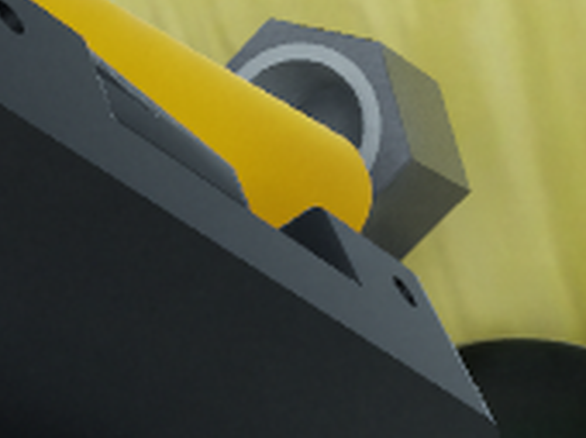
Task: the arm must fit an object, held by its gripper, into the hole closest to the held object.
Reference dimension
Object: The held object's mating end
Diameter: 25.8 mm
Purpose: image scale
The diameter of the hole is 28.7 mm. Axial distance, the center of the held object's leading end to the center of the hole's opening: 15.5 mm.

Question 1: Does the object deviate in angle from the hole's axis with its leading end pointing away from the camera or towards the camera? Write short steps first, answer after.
If it were straight, the object would be seen about 23° from end-on
It's seen about 30° from end-on
Its rear end leans 30 - 23 = 7° away from the camera, so its leading end points towards the camera
Final answer: Towards
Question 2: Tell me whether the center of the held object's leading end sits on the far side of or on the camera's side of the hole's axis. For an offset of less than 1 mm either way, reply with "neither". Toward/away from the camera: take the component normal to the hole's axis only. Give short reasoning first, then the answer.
Leading end at [316, 196], hole at [295, 127]
Gap along the axis ≈ 15.5 mm
Pushed straight in, it lands at [346, 209]
Its miss has a component of 80.6 px towards the camera
Scale that way ≈ 4.83 px/mm
Offset = 80.6 / 4.83 = 16.7 mm
Final answer: Camera's side
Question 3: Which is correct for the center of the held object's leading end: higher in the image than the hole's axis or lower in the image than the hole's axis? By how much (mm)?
10.4 mm lower
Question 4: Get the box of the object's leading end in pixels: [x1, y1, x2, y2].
[261, 135, 374, 259]
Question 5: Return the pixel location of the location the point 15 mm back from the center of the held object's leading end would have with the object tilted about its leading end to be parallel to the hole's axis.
[284, 182]
